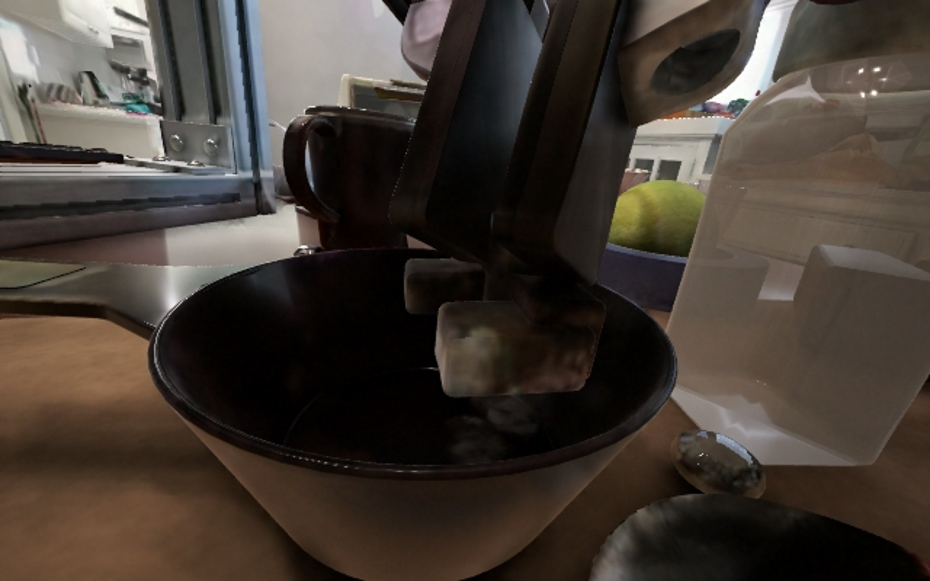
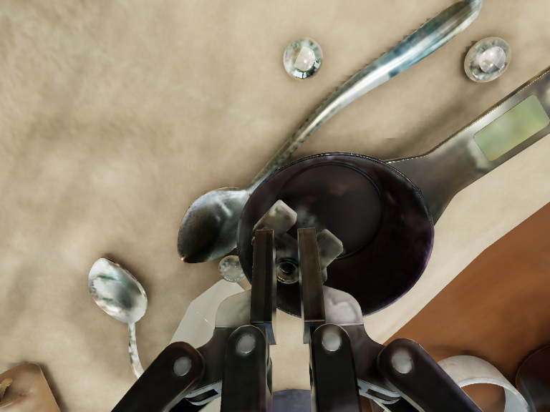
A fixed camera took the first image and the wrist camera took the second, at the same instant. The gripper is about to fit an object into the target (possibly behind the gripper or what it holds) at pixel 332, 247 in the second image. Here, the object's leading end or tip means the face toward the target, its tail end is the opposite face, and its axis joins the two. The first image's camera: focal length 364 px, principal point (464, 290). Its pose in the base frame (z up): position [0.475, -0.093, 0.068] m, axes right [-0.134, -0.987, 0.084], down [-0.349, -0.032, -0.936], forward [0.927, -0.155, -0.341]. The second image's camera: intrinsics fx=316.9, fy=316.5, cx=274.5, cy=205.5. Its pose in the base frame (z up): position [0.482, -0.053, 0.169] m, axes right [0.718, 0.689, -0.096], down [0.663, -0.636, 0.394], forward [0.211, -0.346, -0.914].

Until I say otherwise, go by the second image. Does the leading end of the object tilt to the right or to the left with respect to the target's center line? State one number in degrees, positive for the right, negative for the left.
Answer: 1
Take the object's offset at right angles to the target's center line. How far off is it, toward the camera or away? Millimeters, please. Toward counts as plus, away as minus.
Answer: +6.3 mm
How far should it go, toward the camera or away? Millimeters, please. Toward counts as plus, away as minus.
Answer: -6.3 mm
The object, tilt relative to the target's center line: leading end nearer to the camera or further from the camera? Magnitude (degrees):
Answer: 0°
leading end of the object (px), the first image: (478, 328)
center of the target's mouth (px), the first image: (432, 299)
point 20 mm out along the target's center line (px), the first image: (438, 201)
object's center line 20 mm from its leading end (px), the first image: (492, 212)
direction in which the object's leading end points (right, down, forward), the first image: [-0.10, 0.93, 0.34]
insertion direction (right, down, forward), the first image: [-0.08, 0.94, 0.34]
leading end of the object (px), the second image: (299, 237)
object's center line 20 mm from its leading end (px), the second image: (297, 261)
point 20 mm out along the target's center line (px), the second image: (335, 273)
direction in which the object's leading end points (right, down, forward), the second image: [0.11, -0.40, 0.91]
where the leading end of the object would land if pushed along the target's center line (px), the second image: (299, 237)
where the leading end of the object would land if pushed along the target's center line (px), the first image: (477, 331)
